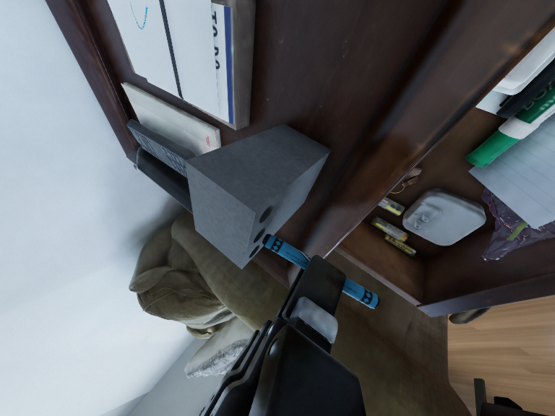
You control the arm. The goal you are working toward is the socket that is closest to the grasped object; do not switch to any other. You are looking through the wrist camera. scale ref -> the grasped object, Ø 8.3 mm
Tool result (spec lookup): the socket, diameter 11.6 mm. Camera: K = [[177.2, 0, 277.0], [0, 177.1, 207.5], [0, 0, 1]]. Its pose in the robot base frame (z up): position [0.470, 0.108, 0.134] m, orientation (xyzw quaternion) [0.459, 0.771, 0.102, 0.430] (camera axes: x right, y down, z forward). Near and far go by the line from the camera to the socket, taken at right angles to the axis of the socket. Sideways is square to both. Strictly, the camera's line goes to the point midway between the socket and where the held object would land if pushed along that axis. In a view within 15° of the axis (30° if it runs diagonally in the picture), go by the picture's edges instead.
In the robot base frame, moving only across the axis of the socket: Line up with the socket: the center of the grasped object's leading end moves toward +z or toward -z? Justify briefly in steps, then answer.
Move toward the bottom of the picture ≈ 0.3 mm, along [0.47, 0.00, 0.88]
Move away from the viewer ≈ -2.3 mm, along [0.88, 0.00, -0.47]
z: 0.3 × 0.88 + -2.3 × -0.47 = 1.3 mm
=> +z
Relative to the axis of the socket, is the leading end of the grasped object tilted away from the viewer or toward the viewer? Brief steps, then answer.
If it were straight, the grasped object would be seen about 78° from end-on
It's seen about 88° from end-on
Its tail end leans 88 - 78 = 10° away from the viewer, so its leading end points toward the viewer
=> toward
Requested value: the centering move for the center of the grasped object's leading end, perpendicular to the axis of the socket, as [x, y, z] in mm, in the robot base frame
[-1.9, 0.0, 1.3]
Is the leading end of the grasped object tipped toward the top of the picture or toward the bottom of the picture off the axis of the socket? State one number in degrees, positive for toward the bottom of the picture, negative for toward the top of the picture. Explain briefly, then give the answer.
Leading end at (263, 237)
50 mm back along its center line: (336, 279)
If it were straight, that would be at (334, 292)
The difference has a component of 11.4 px toward the top of the picture
At about 1.77 px/mm, that's 11.4 / 1.77 = 6.4 mm
Its tail end leans asin(6.4 / 50) = 7° that way, so its leading end points toward the bottom of the picture
=> +7
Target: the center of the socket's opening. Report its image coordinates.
(259, 235)
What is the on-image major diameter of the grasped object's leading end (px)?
12
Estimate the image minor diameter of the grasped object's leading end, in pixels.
1
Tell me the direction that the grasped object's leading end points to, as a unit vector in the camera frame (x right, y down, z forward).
[-0.87, -0.49, 0.06]
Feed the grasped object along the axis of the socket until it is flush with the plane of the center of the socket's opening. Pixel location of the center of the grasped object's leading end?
(260, 235)
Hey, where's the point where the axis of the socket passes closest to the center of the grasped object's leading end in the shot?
(262, 237)
